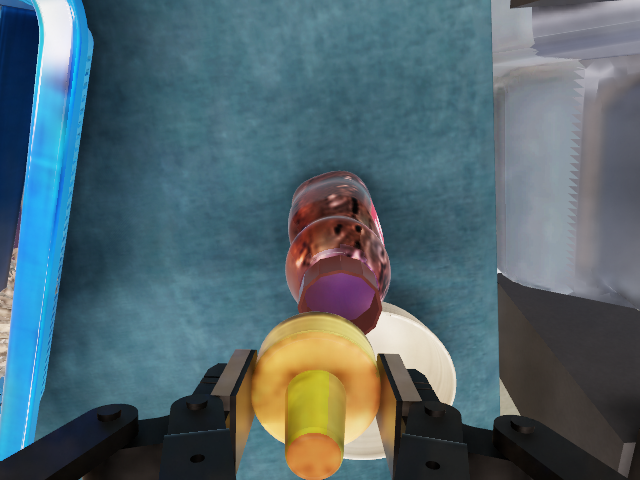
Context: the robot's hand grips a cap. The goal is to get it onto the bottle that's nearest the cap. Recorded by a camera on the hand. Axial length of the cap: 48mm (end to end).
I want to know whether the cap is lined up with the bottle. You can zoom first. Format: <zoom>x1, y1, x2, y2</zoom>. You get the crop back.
<zoom>170, 160, 490, 480</zoom>
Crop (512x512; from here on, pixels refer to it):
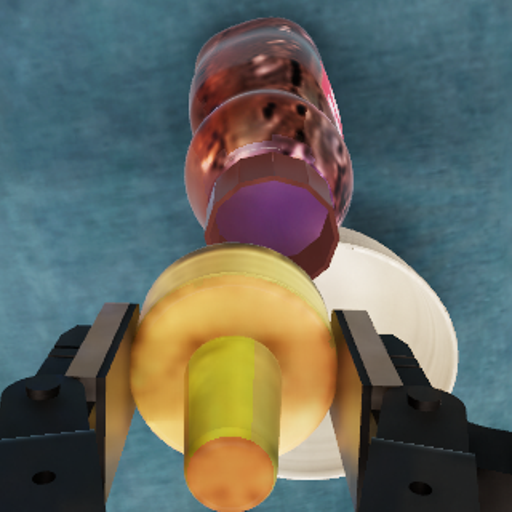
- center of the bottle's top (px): [272, 237]
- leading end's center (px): [234, 328]
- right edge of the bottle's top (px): [339, 236]
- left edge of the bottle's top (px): [204, 238]
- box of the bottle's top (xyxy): [205, 176, 339, 293]
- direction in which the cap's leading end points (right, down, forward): [0.01, -0.21, 0.98]
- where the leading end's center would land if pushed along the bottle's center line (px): [236, 245]
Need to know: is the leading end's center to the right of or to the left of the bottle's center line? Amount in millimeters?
left, 9.3 mm
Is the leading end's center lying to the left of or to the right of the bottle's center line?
left
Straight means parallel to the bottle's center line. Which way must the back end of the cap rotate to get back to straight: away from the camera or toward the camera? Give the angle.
Away from the camera, 9°
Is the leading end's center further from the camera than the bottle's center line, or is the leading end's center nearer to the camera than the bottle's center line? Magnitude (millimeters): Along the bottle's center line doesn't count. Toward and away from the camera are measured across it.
further, 2.5 mm
